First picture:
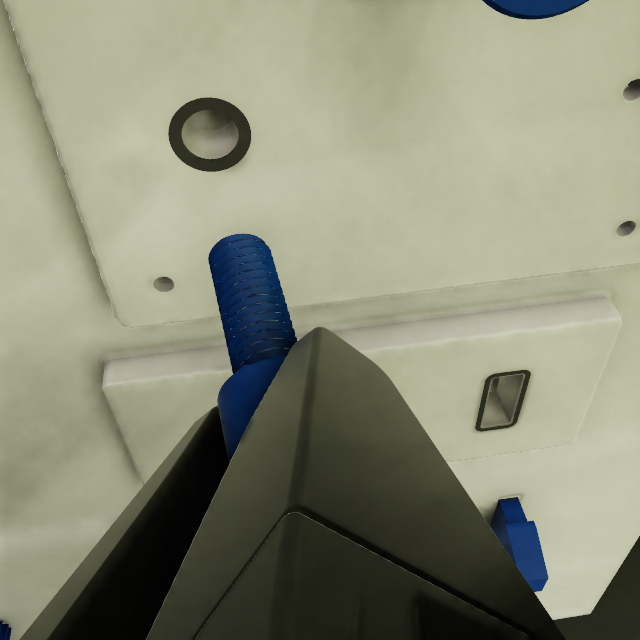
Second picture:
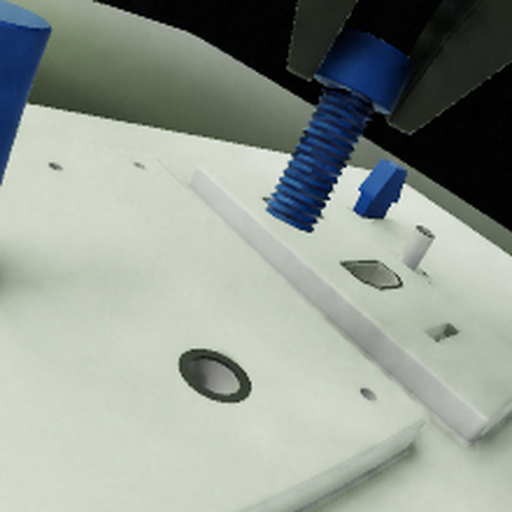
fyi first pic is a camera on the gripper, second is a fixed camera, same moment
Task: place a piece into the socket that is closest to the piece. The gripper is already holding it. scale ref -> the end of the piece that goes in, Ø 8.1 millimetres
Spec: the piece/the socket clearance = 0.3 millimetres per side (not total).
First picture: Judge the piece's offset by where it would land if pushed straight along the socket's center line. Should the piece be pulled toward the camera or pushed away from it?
pulled

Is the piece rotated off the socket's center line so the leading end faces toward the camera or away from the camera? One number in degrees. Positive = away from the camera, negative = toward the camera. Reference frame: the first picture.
-8

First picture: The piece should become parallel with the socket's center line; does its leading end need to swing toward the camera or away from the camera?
away
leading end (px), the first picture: (239, 255)
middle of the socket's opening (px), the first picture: (210, 136)
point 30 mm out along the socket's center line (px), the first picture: (216, 256)
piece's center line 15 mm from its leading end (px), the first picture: (263, 349)
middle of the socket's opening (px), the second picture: (215, 374)
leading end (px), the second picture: (288, 220)
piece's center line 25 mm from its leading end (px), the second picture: (365, 66)
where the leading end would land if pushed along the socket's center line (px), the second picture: (214, 361)
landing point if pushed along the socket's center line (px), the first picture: (229, 144)
